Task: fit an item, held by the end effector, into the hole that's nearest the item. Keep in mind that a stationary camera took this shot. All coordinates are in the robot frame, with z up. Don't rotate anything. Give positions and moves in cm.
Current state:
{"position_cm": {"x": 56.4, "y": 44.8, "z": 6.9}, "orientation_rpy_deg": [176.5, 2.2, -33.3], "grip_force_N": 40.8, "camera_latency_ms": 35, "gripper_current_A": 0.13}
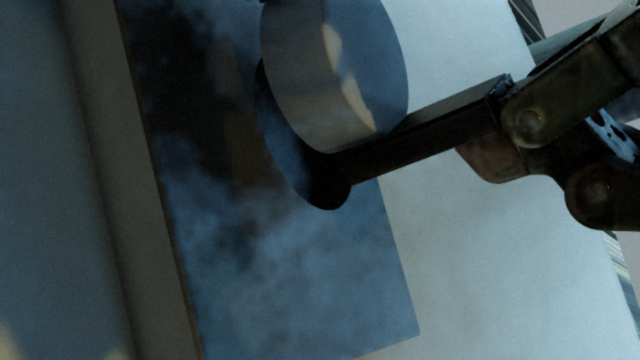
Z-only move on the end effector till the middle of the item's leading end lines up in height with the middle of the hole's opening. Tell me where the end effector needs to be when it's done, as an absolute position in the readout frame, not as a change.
{"x": 56.4, "y": 44.8, "z": 6.2}

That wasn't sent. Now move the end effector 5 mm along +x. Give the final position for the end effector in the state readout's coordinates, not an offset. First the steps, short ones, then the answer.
Now at {"x": 56.4, "y": 44.8, "z": 6.9}
Move by {"x": 0.5, "y": 0.0, "z": 0.0}
x: 56.4 + 0.5 = 56.9
y: 44.8 + 0.0 = 44.8
z: 6.9 + 0.0 = 6.9
Answer: {"x": 56.9, "y": 44.8, "z": 6.9}
